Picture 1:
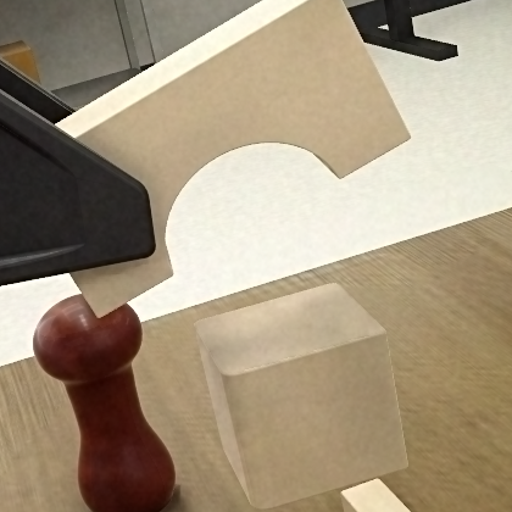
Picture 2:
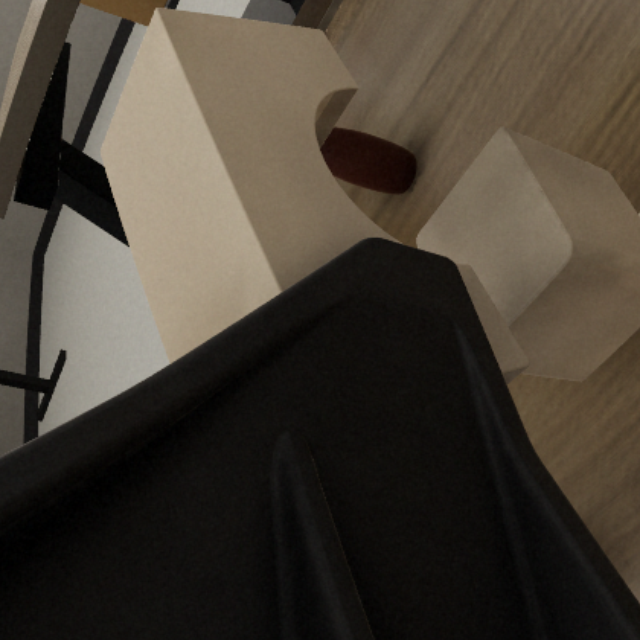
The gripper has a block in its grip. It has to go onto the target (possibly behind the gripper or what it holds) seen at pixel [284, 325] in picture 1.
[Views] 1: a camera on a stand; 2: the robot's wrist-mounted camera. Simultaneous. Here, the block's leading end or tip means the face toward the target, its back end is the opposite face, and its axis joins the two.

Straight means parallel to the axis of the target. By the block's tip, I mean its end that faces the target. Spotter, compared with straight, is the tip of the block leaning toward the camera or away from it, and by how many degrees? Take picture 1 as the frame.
Toward the camera, 2°
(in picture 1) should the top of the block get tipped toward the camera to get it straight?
yes
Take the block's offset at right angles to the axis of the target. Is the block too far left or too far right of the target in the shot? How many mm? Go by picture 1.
Left, 3.2 mm
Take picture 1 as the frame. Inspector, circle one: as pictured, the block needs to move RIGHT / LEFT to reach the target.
Right
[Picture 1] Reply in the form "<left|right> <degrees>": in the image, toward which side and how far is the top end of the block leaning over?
left 17
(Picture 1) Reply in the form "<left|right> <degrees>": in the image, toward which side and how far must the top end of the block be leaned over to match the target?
right 17
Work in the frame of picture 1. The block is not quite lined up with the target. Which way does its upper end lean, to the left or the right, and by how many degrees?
To the left, 17°
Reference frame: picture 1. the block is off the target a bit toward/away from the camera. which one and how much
away, 2.8 mm
